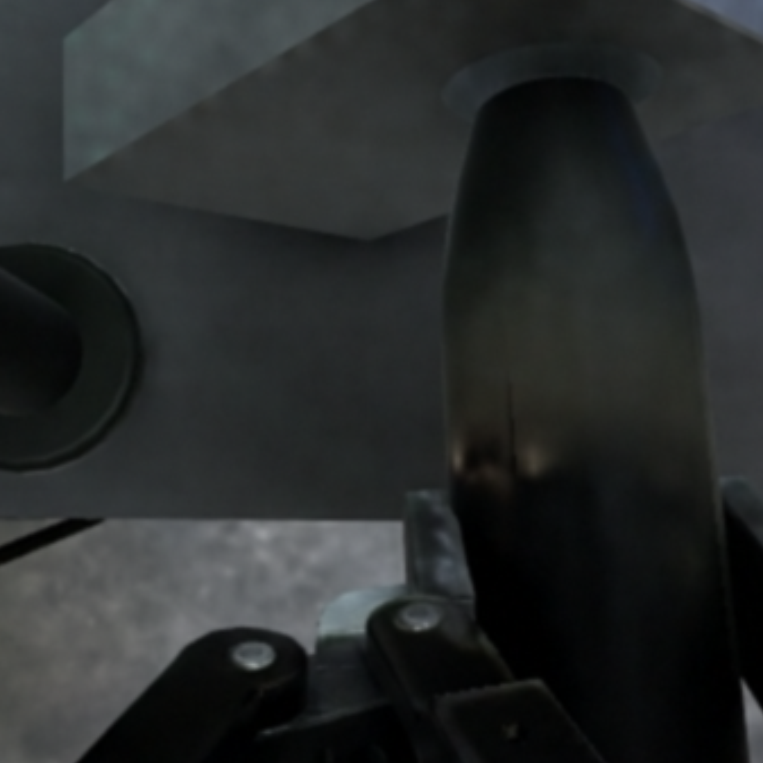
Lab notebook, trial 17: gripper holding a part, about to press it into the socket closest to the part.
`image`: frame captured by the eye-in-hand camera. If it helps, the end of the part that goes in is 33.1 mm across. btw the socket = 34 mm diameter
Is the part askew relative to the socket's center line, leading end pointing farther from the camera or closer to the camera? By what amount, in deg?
Farther, 4.8°
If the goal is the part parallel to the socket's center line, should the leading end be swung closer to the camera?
Yes
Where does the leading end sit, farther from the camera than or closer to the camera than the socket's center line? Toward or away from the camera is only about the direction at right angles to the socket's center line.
Farther
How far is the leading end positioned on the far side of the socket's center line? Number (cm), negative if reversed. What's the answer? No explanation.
+0.2
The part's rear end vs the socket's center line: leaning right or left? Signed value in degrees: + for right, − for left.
+0.6
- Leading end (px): (551, 107)
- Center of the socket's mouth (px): (550, 89)
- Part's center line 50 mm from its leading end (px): (575, 418)
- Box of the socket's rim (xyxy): [442, 41, 661, 128]
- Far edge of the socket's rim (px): (553, 127)
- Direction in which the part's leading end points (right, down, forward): [-0.04, -0.97, 0.22]
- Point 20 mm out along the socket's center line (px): (559, 212)
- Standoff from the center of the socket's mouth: 0.2 cm
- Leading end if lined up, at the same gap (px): (551, 103)
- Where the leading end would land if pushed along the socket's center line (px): (550, 94)
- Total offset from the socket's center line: 0.2 cm
